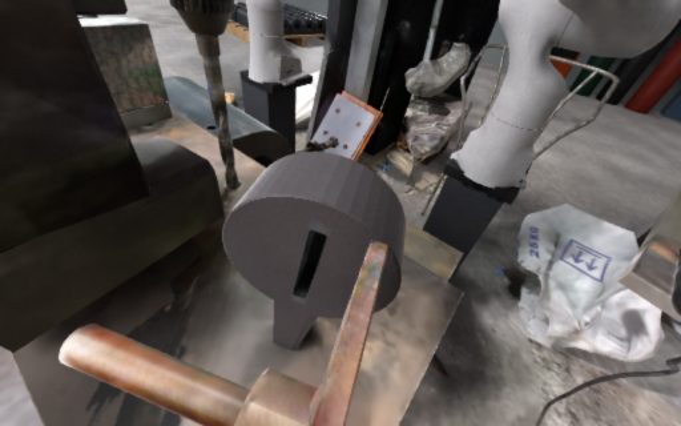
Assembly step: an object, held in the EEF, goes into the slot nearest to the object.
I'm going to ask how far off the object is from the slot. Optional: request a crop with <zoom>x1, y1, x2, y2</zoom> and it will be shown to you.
<zoom>220, 66, 580, 426</zoom>
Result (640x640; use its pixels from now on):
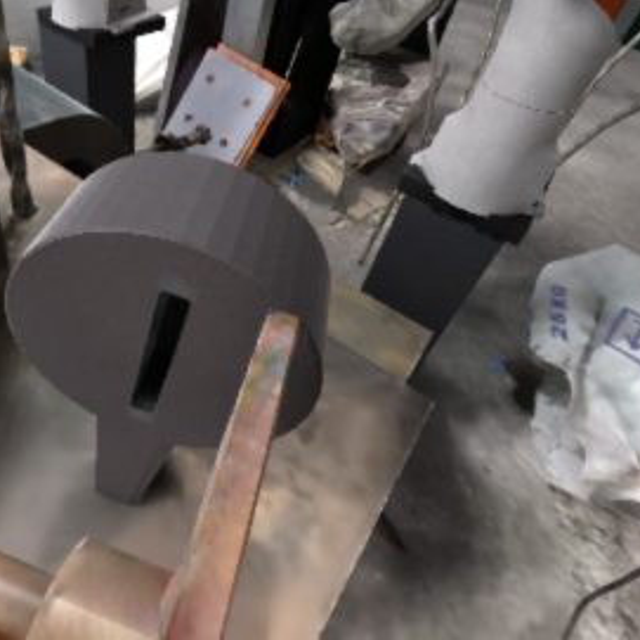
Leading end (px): [255, 387]
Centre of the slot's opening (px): [156, 360]
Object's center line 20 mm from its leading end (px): [231, 474]
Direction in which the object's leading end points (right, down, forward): [0.29, -0.60, 0.74]
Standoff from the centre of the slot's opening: 9.9 mm
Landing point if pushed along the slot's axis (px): [263, 351]
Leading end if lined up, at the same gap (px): [143, 393]
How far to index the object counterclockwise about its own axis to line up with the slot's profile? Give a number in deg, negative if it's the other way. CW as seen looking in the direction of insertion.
-5
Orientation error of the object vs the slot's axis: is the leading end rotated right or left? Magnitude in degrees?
4° right
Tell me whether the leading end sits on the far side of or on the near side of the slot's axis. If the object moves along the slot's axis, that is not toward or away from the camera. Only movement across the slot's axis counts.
Near side
